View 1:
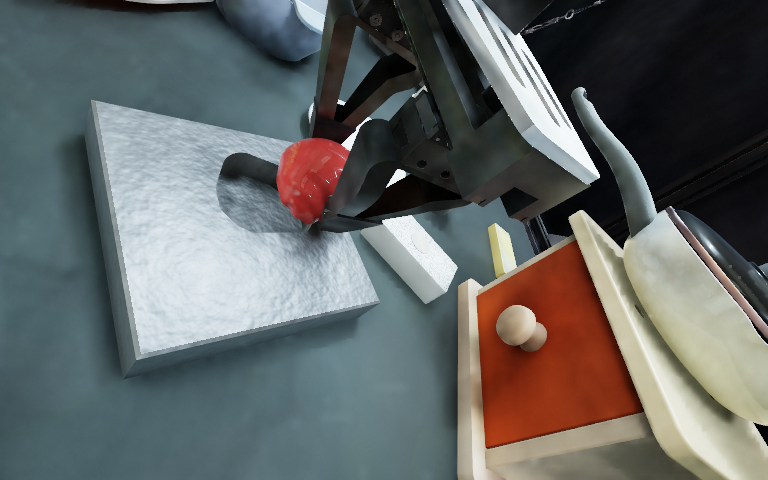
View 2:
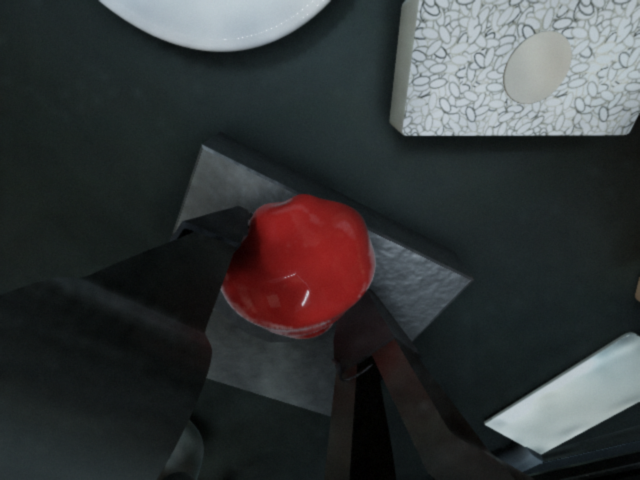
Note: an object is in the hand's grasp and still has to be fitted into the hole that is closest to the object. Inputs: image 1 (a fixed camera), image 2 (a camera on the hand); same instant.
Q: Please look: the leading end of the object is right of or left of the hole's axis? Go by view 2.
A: right
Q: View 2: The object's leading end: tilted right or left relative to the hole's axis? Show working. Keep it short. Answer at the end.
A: Leading end at (300, 265)
20 mm back along its center line: (303, 302)
If it were straight, that would be at (296, 303)
The difference has a component of 6.7 px right
At about 3.32 px/mm, that's 6.7 / 3.32 = 2.0 mm
Its tail end leans asin(2.0 / 20) = 6° that way, so its leading end points left
Answer: left
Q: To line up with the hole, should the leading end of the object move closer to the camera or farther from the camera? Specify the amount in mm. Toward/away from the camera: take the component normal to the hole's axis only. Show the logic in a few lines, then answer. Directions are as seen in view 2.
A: View 2: leading end at (300, 265), hole at (272, 295)
View 1: leading end at (316, 191), hole at (268, 195)
Let g be the gap along the axis, d the offset away from view 2's camera, and s the offset to the right in view 2
s ≈ 8.5 mm
In view 2 it looks -12.2 mm out along the axis: 0.66 g + 0.75 d - 0.04 s = -12.2
In view 1 it looks 17.1 mm out along the axis: 0.74 g - 0.59 d - 0.34 s = 17.1
Solving: g = 8.5 mm, d = -23.3 mm
Answer: 23.3 mm farther
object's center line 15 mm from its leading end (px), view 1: (333, 176)
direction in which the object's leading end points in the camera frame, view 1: [-0.70, 0.45, 0.56]
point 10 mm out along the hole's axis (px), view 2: (269, 312)
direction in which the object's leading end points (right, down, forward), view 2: [-0.10, -0.49, 0.87]
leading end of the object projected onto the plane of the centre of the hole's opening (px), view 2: (301, 252)
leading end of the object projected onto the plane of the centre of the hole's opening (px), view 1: (308, 200)
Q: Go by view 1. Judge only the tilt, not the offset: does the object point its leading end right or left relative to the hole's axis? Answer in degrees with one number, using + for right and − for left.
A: -6
